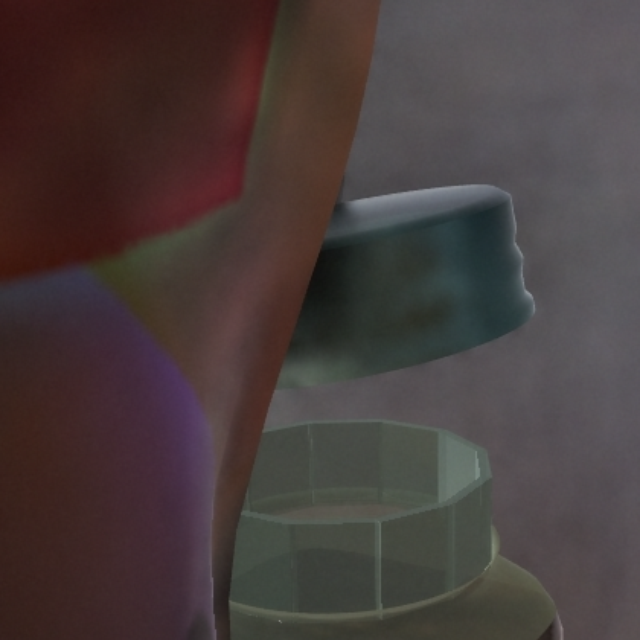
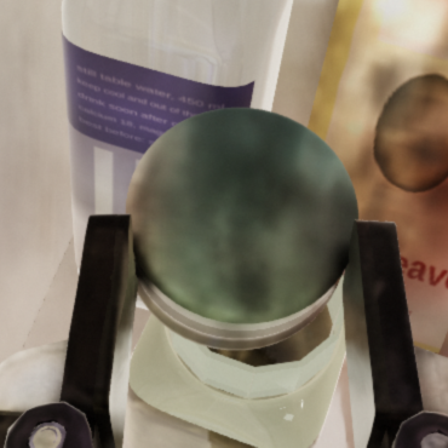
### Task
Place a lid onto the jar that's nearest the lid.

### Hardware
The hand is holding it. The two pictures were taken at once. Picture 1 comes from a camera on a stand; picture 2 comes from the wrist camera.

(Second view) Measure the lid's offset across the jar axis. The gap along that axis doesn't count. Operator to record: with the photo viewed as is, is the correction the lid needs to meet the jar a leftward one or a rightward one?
Rightward

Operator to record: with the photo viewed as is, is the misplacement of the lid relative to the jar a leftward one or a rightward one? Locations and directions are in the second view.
Leftward

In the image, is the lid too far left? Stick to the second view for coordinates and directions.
Yes

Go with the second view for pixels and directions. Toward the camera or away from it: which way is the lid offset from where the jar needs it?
Away

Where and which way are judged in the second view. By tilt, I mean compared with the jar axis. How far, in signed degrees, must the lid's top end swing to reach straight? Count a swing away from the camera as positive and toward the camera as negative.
+11°
